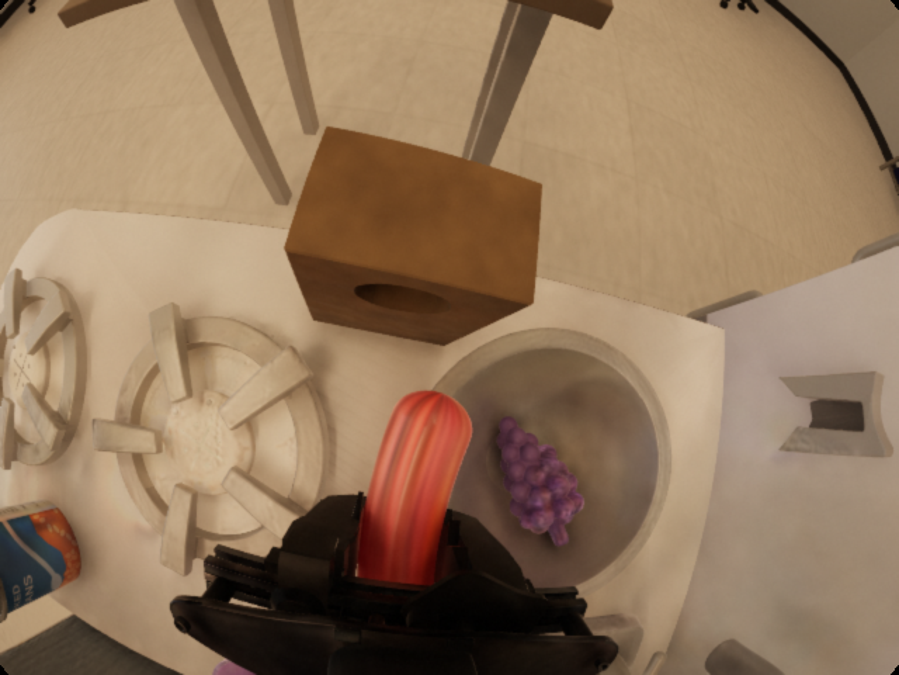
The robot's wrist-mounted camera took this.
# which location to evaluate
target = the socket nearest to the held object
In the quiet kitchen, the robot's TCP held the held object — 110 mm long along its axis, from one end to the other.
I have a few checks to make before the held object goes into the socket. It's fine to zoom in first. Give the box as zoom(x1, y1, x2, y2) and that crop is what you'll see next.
zoom(170, 165, 680, 675)
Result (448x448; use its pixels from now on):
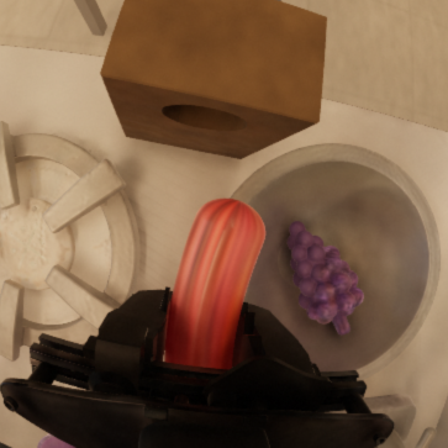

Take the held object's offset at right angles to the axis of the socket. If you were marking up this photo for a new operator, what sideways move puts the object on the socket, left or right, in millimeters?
Left, 14.2 mm

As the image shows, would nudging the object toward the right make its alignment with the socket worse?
Yes

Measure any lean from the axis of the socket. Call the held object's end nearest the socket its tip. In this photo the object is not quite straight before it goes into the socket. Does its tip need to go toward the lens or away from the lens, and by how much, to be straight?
Away from the lens, 5°

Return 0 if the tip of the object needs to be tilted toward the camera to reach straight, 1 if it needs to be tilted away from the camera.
1

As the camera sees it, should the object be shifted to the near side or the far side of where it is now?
the near side
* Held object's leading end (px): [231, 198]
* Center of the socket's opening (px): [204, 118]
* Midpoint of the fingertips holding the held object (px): [202, 320]
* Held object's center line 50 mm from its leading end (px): [213, 327]
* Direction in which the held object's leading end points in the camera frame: [0.14, -0.99, 0.10]
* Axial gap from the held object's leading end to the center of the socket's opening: 26.1 mm
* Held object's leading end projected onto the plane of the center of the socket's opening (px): [242, 128]
